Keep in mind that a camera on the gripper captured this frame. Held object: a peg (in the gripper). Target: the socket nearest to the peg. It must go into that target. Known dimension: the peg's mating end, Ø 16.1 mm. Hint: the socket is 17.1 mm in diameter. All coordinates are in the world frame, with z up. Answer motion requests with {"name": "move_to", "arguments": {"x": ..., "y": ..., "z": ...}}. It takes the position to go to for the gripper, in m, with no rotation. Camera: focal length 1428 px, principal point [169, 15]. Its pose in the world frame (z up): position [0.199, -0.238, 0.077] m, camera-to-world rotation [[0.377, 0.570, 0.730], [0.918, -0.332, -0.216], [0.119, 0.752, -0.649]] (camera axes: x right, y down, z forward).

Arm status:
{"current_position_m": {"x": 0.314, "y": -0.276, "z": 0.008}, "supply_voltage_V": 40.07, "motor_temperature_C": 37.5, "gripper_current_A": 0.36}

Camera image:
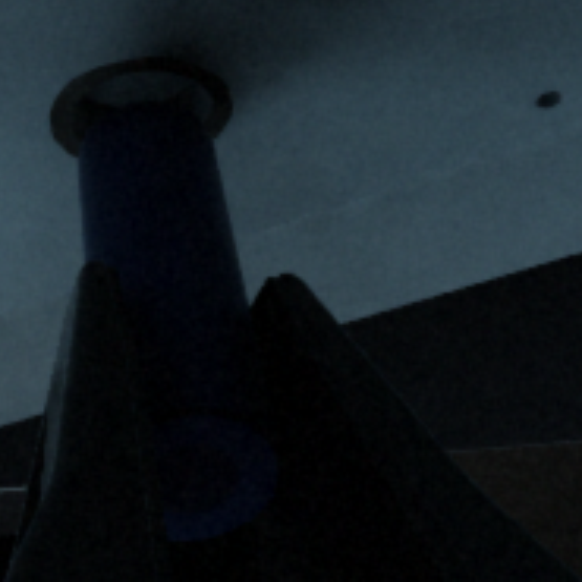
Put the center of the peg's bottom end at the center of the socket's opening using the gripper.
{"name": "move_to", "arguments": {"x": 0.314, "y": -0.276, "z": 0.002}}
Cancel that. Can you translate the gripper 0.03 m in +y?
{"name": "move_to", "arguments": {"x": 0.314, "y": -0.246, "z": 0.008}}
